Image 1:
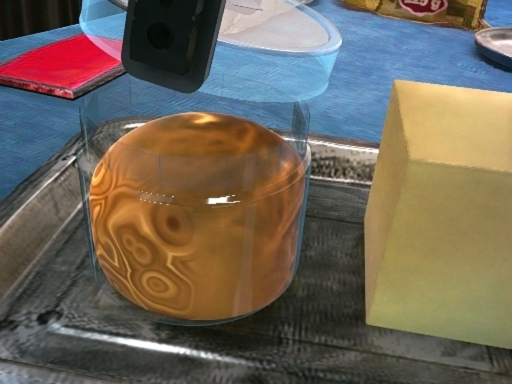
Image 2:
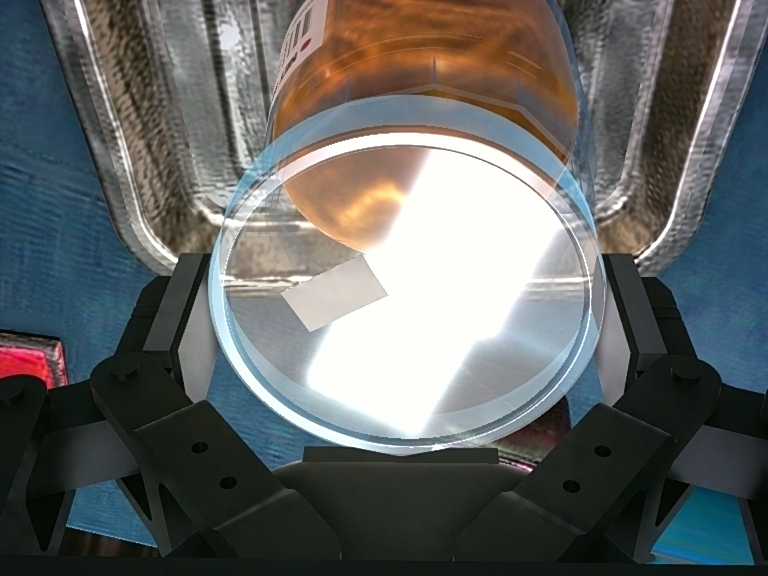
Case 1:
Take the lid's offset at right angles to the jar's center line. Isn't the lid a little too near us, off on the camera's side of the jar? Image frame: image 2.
Yes

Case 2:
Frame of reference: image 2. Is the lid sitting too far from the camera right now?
No

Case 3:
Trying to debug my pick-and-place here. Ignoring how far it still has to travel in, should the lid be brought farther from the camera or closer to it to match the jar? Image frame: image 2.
Farther

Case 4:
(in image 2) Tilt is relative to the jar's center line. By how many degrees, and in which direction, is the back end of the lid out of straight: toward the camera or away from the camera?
12°, toward the camera

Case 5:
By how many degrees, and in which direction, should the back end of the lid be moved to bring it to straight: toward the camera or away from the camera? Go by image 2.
12°, away from the camera

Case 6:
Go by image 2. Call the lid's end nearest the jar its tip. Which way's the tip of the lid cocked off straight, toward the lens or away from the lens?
Away

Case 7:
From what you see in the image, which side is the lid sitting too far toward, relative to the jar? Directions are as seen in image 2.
The left

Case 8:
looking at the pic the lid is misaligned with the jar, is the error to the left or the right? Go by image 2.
to the left
